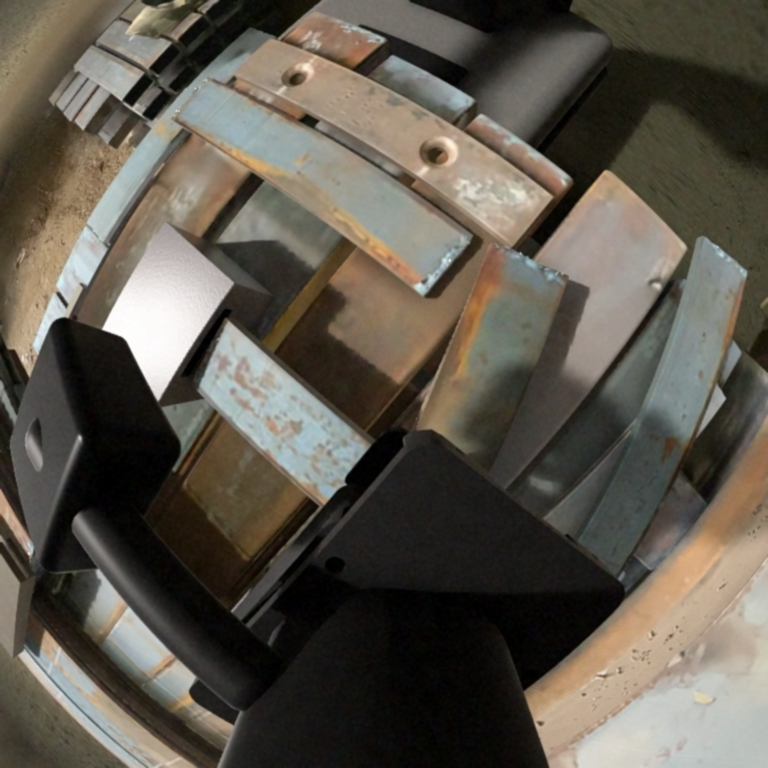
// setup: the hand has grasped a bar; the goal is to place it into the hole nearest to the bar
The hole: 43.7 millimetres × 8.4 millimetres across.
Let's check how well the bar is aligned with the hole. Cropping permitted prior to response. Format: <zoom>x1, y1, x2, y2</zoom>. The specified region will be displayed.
<zoom>160, 280, 420, 540</zoom>
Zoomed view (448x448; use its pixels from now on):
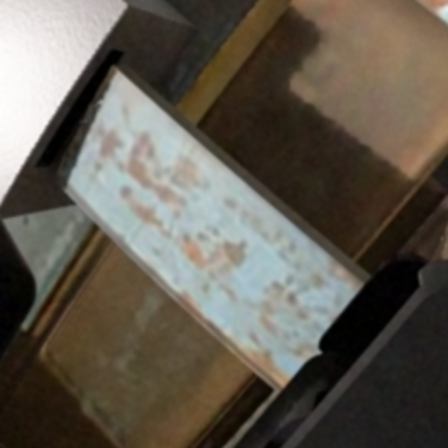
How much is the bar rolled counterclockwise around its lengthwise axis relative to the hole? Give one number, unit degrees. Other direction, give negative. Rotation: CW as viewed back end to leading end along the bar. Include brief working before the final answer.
Across its leading end, its midline runs from (58, 176) to (116, 62)
Matched to the hole, that would run from (51, 177) to (122, 63)
So it's rolled about 9° counterclockwise
Final answer: 9
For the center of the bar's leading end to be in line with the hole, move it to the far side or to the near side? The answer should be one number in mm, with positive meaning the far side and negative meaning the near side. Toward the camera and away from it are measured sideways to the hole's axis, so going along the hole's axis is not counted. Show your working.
Leading end at (85, 121), hole at (77, 110)
Gap along the axis ≈ 2.7 mm
Pushed straight in, it lands at (79, 116)
Its miss has a component of 5.8 px to the far side
Scale that way ≈ 1.46 px/mm
Offset = 5.8 / 1.46 = 4.0 mm
Final answer: -4.0
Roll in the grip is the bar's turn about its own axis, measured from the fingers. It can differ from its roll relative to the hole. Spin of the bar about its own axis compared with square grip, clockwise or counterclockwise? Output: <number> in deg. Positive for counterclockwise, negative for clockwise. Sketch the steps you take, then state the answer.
Across its leading end, its midline runs from (58, 176) to (116, 62)
Square in the fingers, that would run from (50, 177) to (124, 63)
So it's rolled about 11° counterclockwise
Final answer: 11
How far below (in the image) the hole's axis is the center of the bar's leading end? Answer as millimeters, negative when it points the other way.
0.7
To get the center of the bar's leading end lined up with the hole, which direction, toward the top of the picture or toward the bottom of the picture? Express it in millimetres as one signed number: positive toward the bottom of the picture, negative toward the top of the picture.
-0.7
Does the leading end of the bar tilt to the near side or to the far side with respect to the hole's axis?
Far side
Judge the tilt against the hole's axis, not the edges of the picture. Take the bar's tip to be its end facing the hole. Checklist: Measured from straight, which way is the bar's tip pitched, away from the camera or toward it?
The tip is pitched 4° away from the camera.
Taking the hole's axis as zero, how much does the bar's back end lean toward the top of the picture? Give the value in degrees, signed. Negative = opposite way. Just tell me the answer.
0
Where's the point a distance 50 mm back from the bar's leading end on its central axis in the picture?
(201, 231)
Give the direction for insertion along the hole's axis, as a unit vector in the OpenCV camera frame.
[-0.76, -0.65, 0.05]
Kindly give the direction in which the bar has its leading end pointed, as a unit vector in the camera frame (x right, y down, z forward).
[-0.77, -0.63, 0.12]
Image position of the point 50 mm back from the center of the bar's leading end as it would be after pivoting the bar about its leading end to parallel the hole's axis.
(203, 234)
